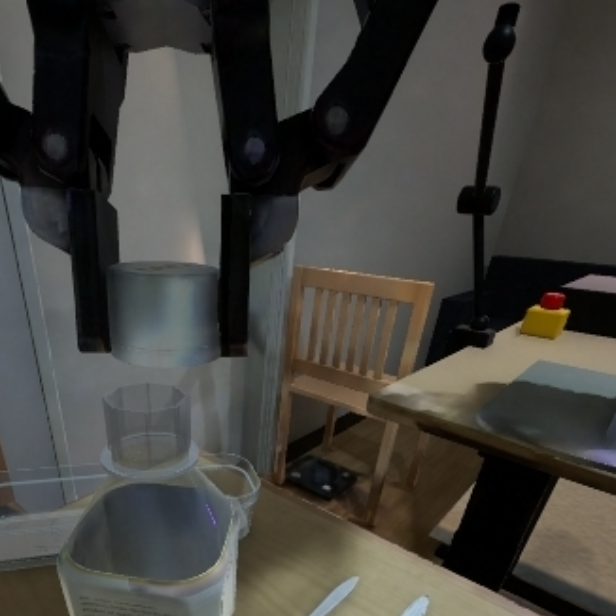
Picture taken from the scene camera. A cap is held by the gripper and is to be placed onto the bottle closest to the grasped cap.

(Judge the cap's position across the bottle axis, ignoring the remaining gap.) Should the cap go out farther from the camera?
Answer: Yes
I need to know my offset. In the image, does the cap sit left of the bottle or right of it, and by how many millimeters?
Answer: Right of it, 7.1 mm
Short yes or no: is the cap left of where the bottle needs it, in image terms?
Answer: No
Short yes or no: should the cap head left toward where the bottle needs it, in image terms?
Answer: Yes
